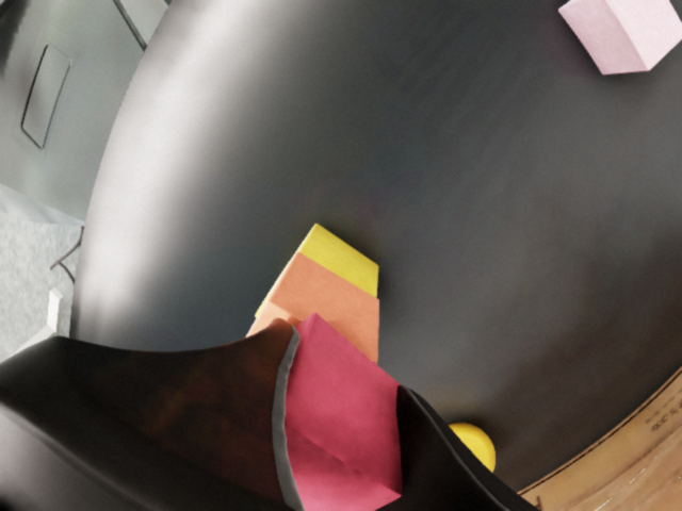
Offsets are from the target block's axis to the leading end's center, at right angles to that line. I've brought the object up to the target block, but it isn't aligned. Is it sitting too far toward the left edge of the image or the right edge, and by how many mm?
The right edge, 8.3 mm
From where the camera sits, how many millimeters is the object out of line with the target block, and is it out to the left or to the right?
8.3 mm, to the right
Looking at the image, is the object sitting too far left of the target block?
No
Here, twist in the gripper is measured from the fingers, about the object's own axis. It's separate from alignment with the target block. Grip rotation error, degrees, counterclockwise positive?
-12°
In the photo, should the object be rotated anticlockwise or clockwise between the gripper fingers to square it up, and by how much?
It should be rotated 12° anticlockwise between the fingers.
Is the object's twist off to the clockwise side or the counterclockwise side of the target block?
clockwise
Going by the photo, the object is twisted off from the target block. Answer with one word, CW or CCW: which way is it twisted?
CW
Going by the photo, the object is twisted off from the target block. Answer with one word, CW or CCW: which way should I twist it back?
CCW
